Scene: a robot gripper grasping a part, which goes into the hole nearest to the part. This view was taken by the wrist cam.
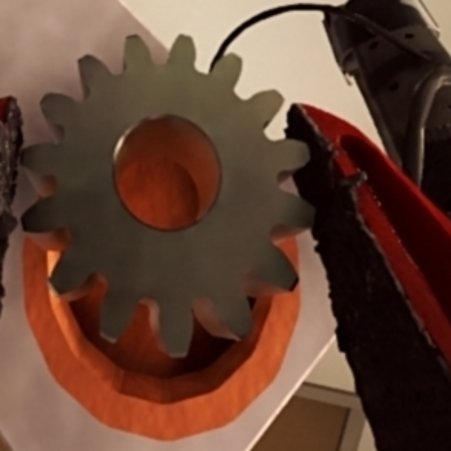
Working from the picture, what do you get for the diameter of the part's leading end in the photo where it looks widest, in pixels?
264
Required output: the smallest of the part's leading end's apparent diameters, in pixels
235
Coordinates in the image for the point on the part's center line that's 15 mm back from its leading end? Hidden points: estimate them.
(162, 183)
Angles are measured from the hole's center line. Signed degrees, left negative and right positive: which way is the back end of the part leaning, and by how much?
+4°
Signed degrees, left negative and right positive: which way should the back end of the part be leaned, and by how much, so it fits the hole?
-4°
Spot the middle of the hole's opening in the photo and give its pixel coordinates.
(159, 261)
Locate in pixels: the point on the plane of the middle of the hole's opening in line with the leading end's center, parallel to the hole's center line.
(157, 199)
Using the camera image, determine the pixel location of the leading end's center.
(157, 200)
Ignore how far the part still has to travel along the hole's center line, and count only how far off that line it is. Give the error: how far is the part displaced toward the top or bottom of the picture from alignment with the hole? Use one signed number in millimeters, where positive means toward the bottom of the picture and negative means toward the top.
-11 mm
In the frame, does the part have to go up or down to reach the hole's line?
It has to go down in the frame.
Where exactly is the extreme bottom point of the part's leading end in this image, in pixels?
(162, 348)
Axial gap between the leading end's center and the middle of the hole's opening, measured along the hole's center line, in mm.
Hard to tell when looking along the axis: about 6 to 20 mm. A look from the side would help.
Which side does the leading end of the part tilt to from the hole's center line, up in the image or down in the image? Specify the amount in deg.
10° down
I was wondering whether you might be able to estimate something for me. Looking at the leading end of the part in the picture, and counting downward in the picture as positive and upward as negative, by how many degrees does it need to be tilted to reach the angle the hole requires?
-10°
